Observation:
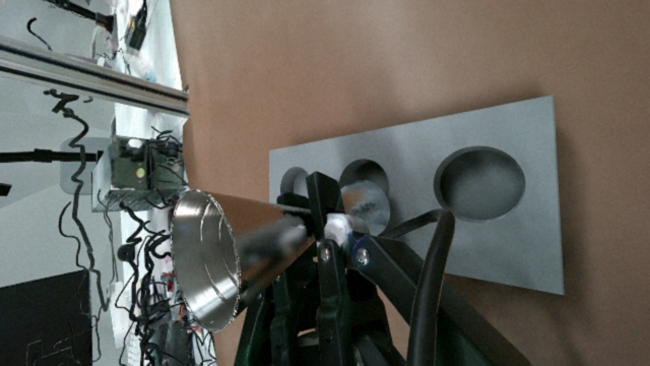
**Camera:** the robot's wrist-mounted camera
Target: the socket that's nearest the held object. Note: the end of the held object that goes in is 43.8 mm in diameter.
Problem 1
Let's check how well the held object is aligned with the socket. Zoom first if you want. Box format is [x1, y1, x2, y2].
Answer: [150, 66, 450, 366]
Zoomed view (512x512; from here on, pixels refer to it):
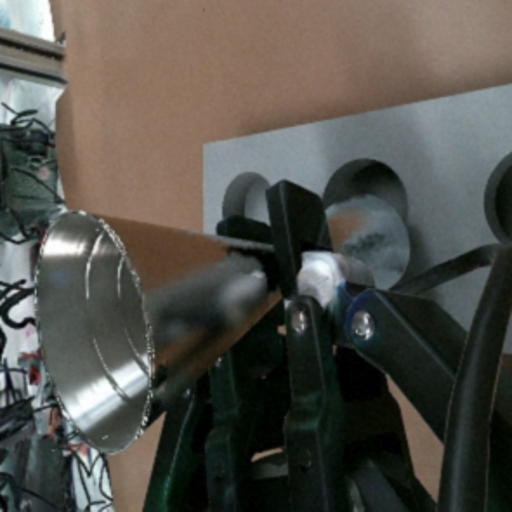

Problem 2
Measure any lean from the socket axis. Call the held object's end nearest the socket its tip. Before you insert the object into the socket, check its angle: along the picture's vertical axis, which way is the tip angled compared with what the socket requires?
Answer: Up

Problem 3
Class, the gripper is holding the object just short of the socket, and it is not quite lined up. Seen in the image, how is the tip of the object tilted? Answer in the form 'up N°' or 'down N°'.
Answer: up 5°

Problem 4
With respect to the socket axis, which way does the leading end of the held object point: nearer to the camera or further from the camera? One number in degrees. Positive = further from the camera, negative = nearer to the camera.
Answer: 1

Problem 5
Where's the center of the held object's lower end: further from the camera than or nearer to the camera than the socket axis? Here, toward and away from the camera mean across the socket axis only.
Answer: nearer
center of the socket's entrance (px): (361, 207)
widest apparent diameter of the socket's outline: 98 px
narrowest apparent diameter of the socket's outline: 86 px
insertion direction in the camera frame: [0.62, 0.02, 0.78]
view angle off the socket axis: 29°
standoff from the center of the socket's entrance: 1.10 cm
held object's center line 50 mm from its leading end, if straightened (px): (287, 253)
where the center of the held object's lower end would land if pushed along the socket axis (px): (373, 242)
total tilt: 5°
